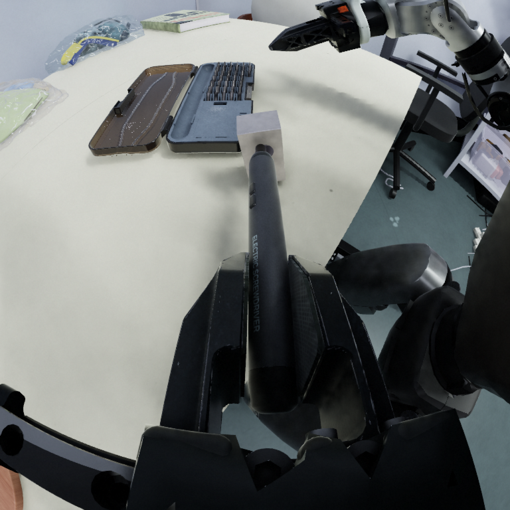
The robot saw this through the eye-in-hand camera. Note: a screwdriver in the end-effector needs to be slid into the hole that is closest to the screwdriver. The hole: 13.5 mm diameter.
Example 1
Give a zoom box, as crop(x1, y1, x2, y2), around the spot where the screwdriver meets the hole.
crop(210, 110, 310, 210)
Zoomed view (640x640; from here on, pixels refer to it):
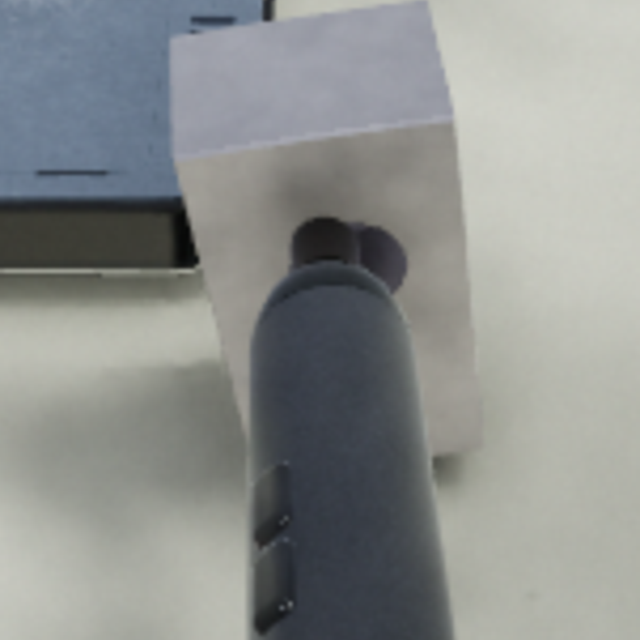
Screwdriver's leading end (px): [324, 245]
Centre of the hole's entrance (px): [348, 268]
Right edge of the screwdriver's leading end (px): [359, 241]
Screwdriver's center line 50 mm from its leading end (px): [342, 510]
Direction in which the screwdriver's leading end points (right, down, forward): [-0.01, -0.78, 0.63]
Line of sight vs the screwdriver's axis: 27.0 degrees
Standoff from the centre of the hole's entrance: 2 mm

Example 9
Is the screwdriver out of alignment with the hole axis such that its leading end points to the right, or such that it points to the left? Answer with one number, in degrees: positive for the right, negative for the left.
1.1

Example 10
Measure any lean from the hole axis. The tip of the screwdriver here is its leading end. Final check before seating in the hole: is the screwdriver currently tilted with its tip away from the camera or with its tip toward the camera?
It is tilted with its tip 12.9° away from the camera.

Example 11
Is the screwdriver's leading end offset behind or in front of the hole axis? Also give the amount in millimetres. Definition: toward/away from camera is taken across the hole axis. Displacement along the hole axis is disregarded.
In front, 5 mm

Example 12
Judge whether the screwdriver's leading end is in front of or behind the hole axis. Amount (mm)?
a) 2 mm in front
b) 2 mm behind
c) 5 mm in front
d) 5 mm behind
c
